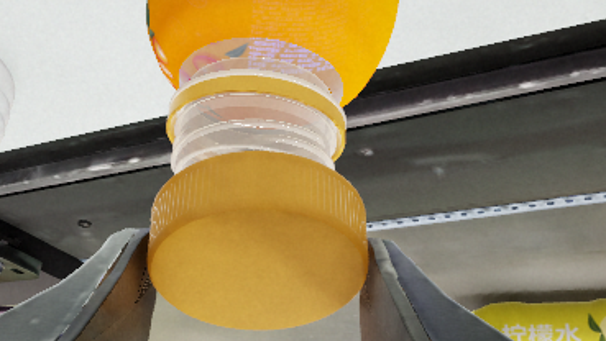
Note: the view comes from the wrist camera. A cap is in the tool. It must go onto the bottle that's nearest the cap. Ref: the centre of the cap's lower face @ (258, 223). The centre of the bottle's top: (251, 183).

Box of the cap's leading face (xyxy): [151, 150, 365, 282]
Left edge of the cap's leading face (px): (151, 217)
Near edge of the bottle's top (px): (254, 146)
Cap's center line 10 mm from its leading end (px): (258, 267)
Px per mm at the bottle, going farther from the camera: 2.0
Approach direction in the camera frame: [0.08, -0.89, 0.46]
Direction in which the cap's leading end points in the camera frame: [-0.01, -0.74, 0.68]
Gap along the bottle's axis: 16.3 mm
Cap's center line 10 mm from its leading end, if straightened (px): (254, 274)
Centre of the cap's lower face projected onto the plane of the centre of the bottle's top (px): (266, 146)
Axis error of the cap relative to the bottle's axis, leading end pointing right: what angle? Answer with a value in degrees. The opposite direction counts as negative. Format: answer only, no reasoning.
-3.4
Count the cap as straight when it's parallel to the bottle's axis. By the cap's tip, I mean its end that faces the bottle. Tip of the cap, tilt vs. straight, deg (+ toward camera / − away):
-15.4°
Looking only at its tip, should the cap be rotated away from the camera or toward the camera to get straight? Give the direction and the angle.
Toward the camera, 15.4°
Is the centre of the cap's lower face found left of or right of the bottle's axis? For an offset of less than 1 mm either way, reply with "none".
Right
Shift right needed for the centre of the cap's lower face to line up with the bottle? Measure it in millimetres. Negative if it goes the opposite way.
-2.4
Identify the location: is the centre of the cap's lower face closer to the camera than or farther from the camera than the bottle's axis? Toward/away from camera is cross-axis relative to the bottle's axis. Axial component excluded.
Closer
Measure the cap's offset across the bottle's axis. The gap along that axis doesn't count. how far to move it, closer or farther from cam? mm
farther, 17.3 mm
